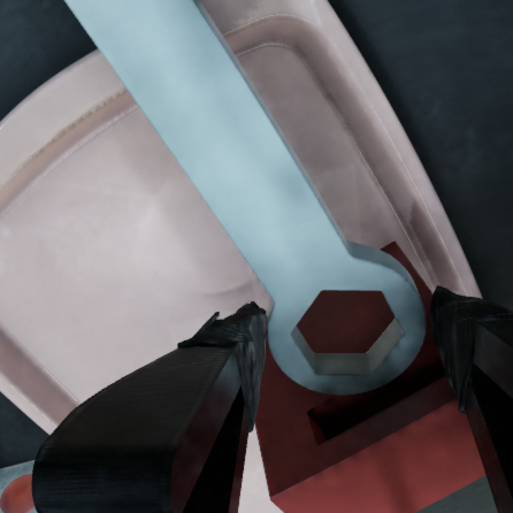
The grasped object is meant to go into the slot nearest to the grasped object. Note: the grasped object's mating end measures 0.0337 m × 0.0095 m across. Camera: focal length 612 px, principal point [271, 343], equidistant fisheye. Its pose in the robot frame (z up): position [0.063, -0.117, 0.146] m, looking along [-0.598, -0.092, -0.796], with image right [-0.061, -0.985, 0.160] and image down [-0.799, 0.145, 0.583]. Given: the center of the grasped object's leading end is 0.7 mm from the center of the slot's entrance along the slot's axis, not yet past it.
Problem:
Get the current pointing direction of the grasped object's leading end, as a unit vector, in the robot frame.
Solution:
[-0.89, -0.44, 0.10]

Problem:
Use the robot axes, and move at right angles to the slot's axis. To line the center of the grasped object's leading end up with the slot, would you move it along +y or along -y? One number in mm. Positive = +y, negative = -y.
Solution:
2.4

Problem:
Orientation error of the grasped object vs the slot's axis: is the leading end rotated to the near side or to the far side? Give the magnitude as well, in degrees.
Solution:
Near side, 6°

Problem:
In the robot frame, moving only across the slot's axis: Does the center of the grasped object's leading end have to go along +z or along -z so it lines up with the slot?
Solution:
+z

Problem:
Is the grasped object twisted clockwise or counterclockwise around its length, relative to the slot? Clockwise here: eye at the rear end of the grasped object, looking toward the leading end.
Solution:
Clockwise

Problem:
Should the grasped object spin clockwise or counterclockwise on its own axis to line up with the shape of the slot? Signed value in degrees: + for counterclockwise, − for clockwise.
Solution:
6

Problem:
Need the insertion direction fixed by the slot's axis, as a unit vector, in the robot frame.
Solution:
[-0.89, -0.46, 0.00]

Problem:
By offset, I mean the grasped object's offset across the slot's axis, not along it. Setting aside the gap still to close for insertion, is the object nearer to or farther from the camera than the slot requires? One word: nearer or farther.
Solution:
farther

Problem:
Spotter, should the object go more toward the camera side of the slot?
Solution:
Yes
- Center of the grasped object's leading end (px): [378, 375]
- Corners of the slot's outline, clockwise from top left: [306, 411], [430, 341], [449, 373], [317, 446]
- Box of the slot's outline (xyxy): [306, 341, 449, 446]
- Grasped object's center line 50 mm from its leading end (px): [280, 217]
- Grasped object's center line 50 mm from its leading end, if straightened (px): [281, 228]
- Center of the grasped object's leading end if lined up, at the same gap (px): [374, 391]
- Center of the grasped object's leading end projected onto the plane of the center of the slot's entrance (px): [379, 377]
